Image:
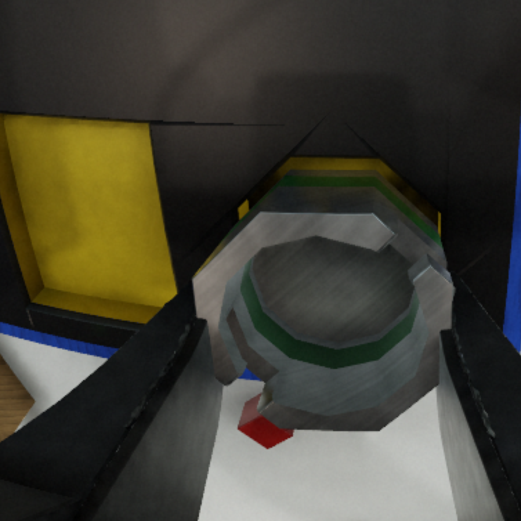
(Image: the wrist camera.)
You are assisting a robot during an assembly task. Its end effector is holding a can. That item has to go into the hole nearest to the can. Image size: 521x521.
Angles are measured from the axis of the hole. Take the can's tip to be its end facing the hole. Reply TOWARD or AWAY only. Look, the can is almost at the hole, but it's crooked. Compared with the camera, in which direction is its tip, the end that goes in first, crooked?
AWAY
